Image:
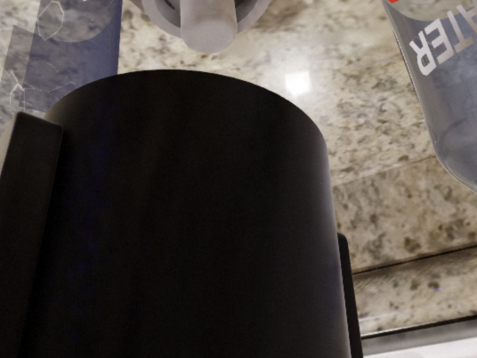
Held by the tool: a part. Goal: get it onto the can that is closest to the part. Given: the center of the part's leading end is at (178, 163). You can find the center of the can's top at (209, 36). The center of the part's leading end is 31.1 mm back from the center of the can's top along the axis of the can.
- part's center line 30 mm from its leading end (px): (167, 334)
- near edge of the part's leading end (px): (169, 67)
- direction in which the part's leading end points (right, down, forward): [0.09, -0.80, 0.59]
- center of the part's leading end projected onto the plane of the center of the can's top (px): (176, 41)
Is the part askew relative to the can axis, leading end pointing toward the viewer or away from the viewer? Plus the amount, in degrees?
toward, 1°
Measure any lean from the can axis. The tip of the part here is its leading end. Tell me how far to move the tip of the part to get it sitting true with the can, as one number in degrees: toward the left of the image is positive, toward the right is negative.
4°
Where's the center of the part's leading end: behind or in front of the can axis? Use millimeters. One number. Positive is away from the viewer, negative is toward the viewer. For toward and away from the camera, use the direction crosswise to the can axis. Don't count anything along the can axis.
1.0
